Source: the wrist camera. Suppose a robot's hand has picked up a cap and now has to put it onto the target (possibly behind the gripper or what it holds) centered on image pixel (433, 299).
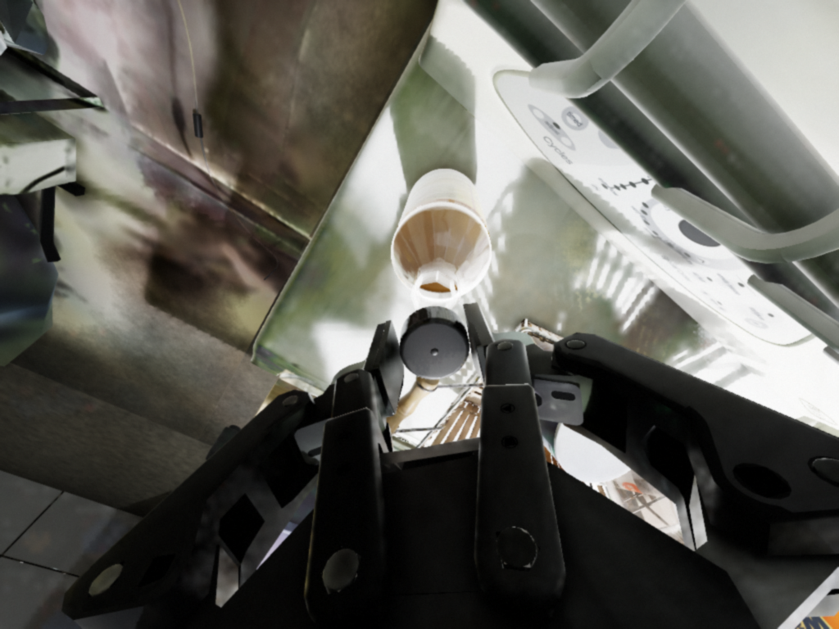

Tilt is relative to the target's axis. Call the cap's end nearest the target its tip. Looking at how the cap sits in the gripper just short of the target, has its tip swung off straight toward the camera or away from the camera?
Its tip has swung 11.0° away from the camera.

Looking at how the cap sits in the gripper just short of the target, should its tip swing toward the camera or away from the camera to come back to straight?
Its tip should swing 11.0° toward the camera.

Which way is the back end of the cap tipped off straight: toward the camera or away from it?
The back end is tipped toward the camera.

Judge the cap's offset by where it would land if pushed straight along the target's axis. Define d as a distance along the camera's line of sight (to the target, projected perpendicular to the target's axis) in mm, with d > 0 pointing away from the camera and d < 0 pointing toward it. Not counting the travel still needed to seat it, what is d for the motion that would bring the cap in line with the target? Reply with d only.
2.8

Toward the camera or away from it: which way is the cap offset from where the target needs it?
Toward

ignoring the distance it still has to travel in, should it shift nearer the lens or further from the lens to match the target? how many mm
further from the lens, 2.8 mm

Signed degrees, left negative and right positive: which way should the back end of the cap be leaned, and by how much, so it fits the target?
-3.0°

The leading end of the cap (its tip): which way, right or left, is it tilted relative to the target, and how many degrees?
Left, 3.0°

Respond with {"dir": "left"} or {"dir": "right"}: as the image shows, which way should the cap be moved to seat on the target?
{"dir": "left"}

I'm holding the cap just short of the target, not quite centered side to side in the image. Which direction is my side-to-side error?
Rightward.
